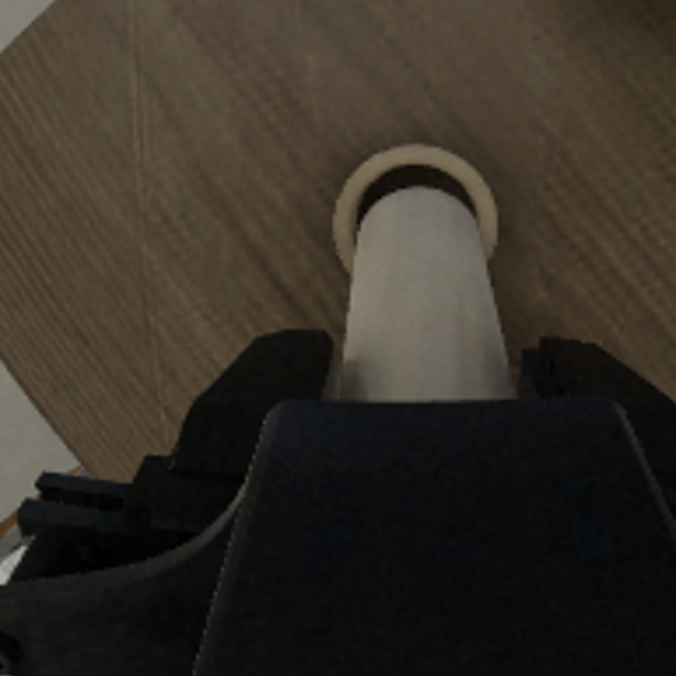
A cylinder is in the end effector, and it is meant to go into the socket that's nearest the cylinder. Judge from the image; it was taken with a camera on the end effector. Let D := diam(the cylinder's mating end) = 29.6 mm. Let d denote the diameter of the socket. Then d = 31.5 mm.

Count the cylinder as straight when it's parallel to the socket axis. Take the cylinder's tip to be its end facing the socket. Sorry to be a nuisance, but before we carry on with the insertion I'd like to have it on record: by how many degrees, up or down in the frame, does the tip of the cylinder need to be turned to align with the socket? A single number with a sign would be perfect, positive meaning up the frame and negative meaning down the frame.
-18°
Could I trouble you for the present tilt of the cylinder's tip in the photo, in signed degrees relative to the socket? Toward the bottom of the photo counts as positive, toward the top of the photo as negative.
-18°
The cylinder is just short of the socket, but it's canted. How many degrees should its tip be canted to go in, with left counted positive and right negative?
-2°
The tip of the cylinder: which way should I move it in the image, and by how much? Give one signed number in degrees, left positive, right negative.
-2°
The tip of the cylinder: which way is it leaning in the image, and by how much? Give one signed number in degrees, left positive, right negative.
2°
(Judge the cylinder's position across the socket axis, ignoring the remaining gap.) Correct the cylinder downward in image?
No
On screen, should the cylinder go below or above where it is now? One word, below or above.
above
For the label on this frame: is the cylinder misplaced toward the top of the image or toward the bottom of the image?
Bottom
